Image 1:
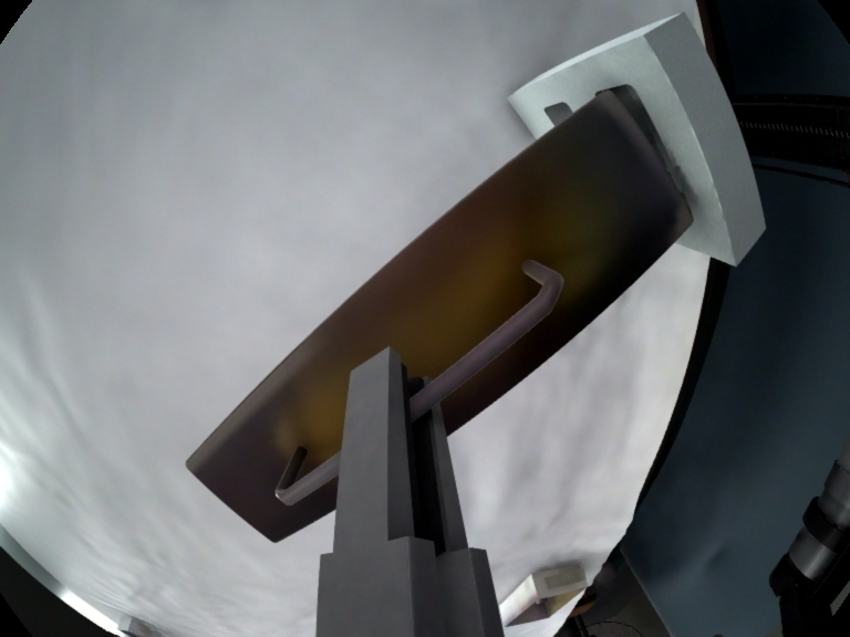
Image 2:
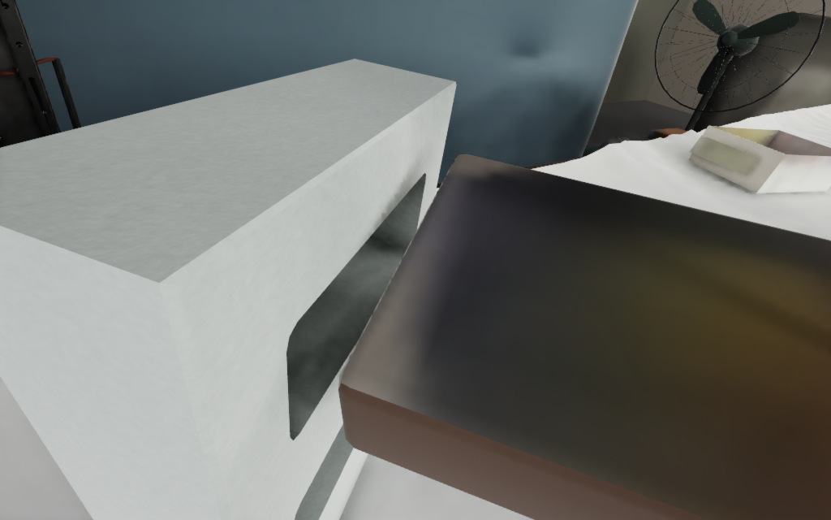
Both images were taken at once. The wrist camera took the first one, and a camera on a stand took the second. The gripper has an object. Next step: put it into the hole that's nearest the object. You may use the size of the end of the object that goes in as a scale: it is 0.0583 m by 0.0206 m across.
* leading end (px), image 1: x=644, y=158
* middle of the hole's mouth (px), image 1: x=648, y=156
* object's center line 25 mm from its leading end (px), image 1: x=603, y=194
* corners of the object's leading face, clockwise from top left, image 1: x=587, y=103, x=611, y=86, x=696, y=220, x=665, y=220
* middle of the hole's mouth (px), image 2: x=374, y=277
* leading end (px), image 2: x=408, y=272
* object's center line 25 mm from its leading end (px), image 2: x=545, y=313
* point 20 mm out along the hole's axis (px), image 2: x=469, y=308
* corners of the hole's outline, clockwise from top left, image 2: x=427, y=169, x=412, y=252, x=290, y=448, x=285, y=335
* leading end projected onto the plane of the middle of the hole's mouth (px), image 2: x=370, y=260
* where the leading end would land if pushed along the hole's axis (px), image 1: x=655, y=149

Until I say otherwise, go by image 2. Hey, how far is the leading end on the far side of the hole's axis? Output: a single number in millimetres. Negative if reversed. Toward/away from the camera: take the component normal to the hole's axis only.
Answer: -6.8

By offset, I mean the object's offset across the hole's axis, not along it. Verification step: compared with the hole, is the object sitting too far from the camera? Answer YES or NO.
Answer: NO

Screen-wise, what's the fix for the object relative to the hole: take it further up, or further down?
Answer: Take it further down on the screen.

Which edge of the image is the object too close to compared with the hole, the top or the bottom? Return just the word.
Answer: top

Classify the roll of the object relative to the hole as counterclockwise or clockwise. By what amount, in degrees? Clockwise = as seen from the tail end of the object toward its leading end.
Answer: 11.8° counterclockwise

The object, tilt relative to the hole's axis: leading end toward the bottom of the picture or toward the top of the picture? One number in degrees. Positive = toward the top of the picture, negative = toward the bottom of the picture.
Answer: -0.7

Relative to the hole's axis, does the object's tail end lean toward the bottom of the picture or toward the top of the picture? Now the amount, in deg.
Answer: 0.7° up

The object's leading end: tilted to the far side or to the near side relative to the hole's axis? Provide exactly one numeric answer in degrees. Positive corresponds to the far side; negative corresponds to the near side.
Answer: 1.0
